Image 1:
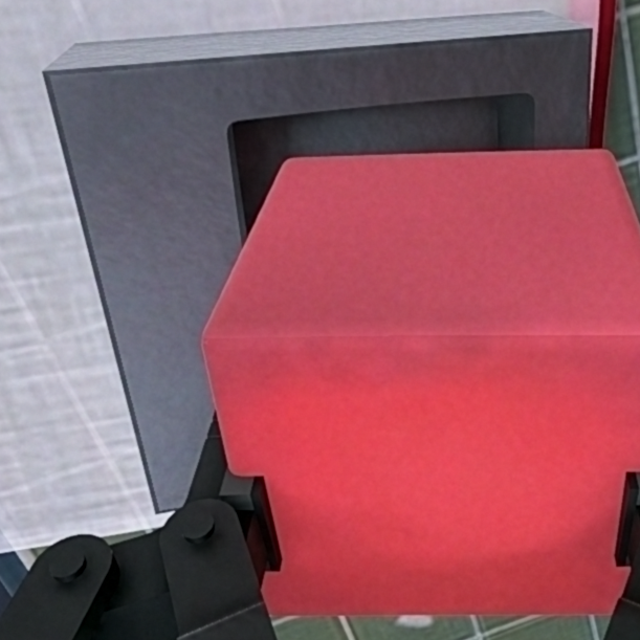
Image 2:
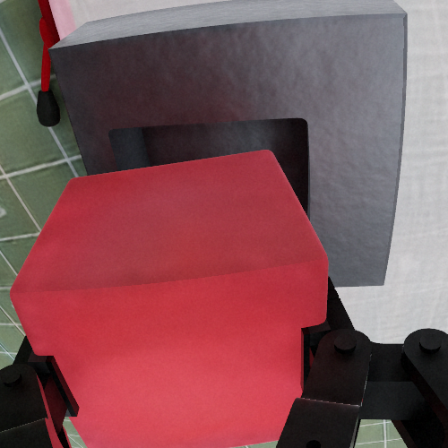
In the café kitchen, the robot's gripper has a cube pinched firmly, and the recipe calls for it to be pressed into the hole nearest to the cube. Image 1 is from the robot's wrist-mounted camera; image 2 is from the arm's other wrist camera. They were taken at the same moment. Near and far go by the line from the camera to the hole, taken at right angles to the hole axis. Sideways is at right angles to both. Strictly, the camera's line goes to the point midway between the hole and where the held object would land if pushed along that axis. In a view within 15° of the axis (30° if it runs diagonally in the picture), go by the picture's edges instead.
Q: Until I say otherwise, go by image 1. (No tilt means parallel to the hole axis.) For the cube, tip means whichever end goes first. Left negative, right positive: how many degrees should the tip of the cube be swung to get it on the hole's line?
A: -16°
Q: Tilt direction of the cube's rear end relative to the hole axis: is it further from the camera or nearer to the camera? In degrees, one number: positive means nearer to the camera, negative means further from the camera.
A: -3
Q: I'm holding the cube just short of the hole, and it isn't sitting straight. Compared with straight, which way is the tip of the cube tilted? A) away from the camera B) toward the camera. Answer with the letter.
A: B
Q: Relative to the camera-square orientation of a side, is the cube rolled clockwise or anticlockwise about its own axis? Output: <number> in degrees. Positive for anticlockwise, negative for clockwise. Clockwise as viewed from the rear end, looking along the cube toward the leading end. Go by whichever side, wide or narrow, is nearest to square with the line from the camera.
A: +2
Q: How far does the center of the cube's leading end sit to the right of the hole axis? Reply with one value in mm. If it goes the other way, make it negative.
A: +8.1
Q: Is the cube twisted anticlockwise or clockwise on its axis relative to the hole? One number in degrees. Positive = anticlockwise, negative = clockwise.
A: 0
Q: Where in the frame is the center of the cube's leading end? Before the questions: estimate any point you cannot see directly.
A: (447, 282)
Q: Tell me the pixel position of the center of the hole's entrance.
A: (394, 246)
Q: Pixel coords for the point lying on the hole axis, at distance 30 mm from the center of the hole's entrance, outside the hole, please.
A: (415, 295)
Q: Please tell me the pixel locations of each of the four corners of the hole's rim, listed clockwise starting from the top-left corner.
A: (220, 119), (535, 90), (533, 348), (265, 390)
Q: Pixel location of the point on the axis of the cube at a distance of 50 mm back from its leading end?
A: (445, 431)
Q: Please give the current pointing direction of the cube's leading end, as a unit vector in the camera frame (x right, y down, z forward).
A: [0.00, -0.56, 0.83]
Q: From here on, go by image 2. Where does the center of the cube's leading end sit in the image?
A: (183, 246)
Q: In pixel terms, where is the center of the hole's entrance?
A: (215, 204)
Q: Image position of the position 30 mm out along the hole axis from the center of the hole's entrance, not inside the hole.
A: (203, 254)
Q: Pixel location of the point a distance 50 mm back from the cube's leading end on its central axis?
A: (183, 341)
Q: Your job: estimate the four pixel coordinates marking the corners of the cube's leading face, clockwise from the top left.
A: (68, 176), (271, 147), (281, 302), (112, 322)
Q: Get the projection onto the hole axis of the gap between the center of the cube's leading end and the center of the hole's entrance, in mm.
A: 25.8 mm
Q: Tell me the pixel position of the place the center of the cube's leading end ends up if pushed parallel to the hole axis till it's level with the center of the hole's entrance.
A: (195, 205)
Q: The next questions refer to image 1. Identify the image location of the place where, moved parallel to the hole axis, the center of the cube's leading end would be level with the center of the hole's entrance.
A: (425, 242)
